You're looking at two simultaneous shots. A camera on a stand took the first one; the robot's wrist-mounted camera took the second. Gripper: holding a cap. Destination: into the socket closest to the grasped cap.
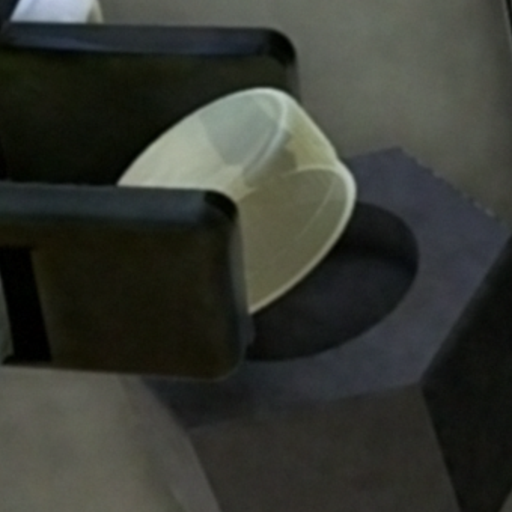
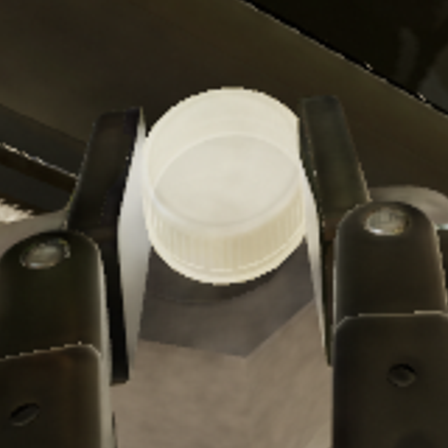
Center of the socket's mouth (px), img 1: (300, 276)
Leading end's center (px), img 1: (257, 244)
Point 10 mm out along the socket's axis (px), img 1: (277, 211)
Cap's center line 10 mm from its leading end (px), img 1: (207, 181)
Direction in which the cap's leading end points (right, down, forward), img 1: [0.56, 0.73, 0.40]
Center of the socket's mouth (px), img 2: (210, 234)
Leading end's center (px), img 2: (229, 202)
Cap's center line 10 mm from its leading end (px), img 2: (226, 166)
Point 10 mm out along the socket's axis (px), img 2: (207, 185)
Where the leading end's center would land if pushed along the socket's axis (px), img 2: (231, 242)
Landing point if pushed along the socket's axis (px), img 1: (276, 297)
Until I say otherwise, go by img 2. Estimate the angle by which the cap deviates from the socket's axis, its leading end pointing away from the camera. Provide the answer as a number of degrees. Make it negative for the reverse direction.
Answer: 18
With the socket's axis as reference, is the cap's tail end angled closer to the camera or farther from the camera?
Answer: Closer
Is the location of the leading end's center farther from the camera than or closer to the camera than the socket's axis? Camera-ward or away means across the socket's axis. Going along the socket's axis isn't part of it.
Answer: Closer
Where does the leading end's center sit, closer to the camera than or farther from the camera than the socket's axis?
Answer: Closer
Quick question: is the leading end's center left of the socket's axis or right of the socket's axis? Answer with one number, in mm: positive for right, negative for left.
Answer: 3.3
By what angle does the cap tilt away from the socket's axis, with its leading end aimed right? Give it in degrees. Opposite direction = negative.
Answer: 1
